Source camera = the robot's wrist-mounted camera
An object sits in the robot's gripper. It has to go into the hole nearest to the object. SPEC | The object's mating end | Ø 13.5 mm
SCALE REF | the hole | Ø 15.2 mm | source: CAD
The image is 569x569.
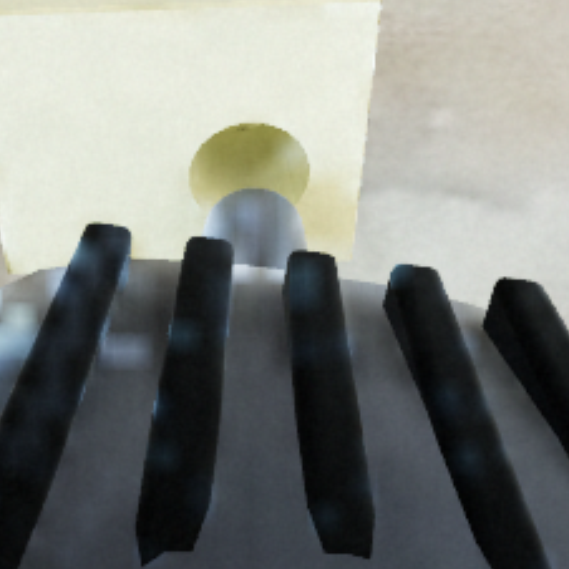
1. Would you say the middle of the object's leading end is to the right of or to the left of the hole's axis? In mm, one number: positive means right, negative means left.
-0.5
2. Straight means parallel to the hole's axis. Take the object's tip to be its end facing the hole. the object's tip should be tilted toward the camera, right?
yes
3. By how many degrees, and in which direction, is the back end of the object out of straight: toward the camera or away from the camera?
14°, toward the camera
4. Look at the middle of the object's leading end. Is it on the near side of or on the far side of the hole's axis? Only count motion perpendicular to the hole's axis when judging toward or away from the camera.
Far side
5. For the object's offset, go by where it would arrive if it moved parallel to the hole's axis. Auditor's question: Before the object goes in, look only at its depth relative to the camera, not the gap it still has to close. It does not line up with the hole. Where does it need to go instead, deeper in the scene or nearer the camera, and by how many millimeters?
Nearer the camera, 1.5 mm
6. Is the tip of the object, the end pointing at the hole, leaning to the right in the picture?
Yes
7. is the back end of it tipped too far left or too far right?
left
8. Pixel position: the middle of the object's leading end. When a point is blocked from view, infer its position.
[253, 232]
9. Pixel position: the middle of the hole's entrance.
[249, 176]
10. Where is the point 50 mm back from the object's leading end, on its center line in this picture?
[244, 500]
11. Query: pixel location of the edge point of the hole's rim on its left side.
[188, 186]
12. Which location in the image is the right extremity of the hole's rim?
[309, 166]
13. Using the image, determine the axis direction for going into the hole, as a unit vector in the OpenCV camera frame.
[-0.03, -0.65, 0.76]
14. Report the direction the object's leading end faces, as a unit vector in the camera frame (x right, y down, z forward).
[0.08, -0.45, 0.89]
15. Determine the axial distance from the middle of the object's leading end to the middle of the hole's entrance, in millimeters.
9.7 mm
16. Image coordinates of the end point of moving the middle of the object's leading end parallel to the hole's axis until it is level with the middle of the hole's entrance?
[247, 186]
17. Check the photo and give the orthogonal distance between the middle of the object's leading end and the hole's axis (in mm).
1.6 mm
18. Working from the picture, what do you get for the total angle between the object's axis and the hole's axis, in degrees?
15°
